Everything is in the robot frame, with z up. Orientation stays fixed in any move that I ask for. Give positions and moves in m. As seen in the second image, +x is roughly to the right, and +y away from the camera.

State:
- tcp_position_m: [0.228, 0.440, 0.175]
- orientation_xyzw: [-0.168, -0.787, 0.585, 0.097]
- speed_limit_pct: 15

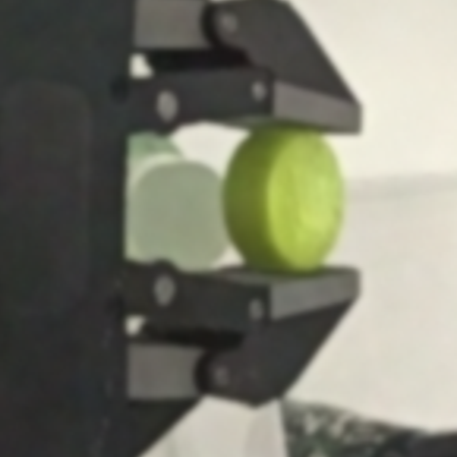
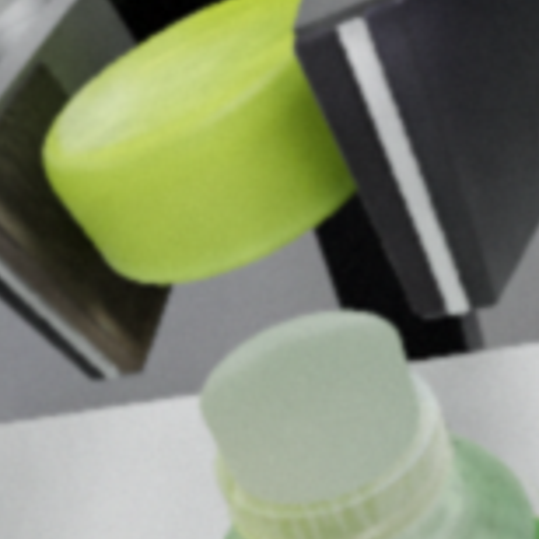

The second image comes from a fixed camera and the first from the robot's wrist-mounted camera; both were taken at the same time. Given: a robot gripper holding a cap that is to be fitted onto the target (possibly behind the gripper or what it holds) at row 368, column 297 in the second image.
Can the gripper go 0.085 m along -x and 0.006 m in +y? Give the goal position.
[0.143, 0.446, 0.175]
